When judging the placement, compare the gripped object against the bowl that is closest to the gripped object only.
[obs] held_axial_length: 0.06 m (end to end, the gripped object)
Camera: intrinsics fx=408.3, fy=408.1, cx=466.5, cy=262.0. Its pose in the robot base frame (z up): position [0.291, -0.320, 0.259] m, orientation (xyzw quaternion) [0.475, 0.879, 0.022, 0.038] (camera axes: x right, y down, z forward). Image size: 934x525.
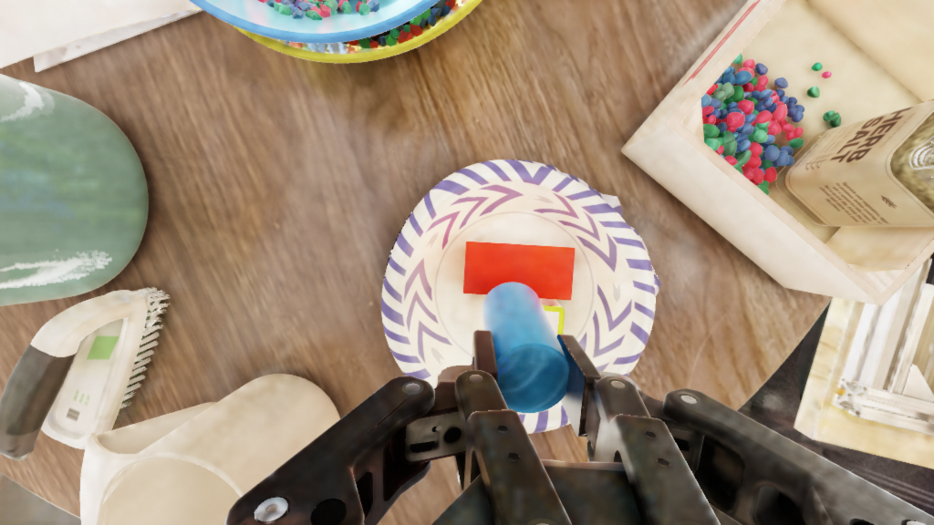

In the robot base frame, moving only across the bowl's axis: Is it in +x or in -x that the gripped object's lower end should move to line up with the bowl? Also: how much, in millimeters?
-x, 1.9 mm
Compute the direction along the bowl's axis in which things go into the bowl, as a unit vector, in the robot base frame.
[0.00, 0.00, -1.00]
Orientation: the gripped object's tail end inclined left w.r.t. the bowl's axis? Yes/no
no
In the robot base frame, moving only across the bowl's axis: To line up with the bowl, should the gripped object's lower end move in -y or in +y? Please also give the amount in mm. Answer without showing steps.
+y, 2.1 mm
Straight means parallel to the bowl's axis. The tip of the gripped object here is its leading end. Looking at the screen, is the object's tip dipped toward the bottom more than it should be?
No
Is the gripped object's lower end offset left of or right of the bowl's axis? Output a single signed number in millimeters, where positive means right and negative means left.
-2.8
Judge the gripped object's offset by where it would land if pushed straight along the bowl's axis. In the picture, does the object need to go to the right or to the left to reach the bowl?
It needs to go to the right.
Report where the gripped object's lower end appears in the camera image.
[511, 309]
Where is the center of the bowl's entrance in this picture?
[514, 301]
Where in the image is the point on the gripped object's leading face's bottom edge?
[510, 335]
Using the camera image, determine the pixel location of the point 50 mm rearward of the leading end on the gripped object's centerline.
[526, 364]
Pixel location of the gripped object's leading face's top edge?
[512, 281]
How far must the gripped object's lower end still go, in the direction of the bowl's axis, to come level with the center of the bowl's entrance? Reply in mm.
Hard to tell from nearly end-on: probably 0 to 23 mm. A side view would settle it.
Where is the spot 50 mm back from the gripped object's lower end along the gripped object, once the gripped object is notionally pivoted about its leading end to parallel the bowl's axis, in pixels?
[519, 334]
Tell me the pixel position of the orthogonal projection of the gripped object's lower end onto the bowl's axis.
[516, 308]
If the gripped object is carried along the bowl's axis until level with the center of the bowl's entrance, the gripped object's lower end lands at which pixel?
[509, 302]
